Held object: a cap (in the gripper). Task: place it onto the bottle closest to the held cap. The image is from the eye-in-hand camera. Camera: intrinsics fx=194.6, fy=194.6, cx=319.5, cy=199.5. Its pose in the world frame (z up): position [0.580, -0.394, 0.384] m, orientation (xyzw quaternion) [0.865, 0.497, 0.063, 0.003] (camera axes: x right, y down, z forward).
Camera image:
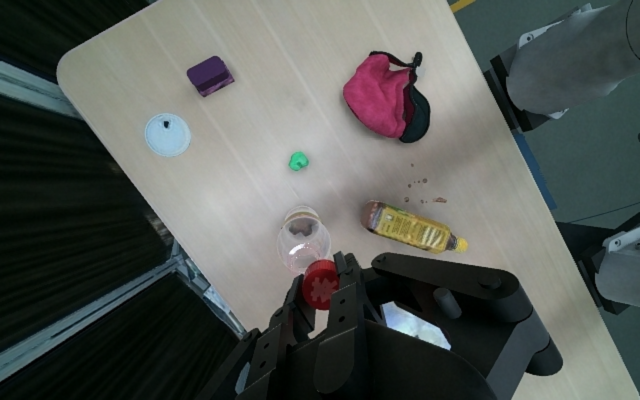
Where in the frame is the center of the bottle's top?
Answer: (306, 268)
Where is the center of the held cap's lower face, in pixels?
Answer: (324, 278)
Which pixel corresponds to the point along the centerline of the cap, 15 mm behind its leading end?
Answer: (324, 289)
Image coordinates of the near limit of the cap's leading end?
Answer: (320, 259)
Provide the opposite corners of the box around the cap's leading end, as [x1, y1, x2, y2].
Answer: [304, 259, 344, 298]
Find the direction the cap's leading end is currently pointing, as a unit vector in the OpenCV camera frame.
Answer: [0.02, -0.07, 1.00]
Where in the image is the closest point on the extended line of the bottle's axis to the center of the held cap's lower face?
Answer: (307, 276)
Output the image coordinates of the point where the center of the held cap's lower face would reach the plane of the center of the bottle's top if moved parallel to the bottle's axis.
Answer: (321, 270)
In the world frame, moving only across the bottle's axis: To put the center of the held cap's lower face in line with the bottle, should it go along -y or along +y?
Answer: -y
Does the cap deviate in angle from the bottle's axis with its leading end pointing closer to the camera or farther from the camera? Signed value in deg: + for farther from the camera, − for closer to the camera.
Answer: +1
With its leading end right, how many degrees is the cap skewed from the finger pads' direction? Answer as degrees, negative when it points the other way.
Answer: 0
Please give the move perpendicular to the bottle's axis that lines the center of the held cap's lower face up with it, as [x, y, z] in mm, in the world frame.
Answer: [-8.2, -9.5, 0.0]
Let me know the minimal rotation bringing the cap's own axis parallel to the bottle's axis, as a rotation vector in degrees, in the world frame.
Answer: [-6, 4, 0]
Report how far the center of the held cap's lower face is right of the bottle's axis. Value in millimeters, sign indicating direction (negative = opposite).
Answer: +11.8
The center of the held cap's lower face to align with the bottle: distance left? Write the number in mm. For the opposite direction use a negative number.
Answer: +11.8
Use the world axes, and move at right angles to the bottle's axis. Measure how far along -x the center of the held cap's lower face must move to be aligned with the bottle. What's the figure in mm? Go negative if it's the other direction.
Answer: +8.2
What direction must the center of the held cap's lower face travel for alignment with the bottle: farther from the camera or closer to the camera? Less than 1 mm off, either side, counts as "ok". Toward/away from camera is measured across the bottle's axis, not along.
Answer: Closer
